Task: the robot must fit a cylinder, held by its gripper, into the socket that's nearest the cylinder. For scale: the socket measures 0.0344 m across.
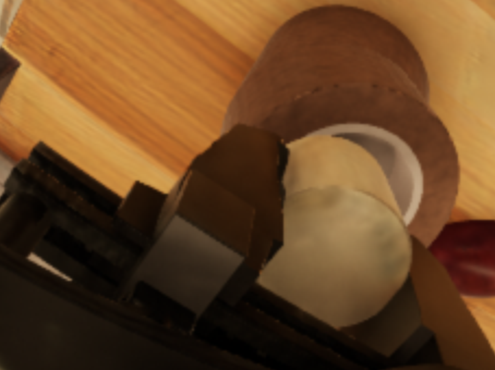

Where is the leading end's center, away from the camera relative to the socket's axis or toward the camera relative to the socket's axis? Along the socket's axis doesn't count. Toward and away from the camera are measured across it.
toward

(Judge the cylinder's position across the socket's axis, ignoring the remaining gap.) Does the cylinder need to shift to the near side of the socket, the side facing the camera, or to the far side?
far

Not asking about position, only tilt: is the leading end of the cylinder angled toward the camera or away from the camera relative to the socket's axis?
away

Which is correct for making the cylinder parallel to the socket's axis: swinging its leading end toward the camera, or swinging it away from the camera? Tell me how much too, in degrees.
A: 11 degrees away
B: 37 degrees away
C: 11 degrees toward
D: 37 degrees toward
C

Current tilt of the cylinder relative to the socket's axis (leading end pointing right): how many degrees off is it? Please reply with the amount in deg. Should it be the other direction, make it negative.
3

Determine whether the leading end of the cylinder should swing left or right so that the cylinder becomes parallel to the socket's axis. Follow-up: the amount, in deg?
left, 3 degrees

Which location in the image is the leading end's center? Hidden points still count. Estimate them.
(320, 198)

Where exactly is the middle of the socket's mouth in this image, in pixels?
(345, 195)

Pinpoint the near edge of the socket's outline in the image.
(326, 136)

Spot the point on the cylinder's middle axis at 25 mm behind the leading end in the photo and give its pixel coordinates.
(328, 249)

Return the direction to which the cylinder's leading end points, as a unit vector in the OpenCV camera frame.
[-0.07, -0.15, 0.99]

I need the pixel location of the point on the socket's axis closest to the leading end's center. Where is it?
(358, 232)

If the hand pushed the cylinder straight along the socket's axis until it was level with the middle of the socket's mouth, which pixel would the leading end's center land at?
(310, 162)
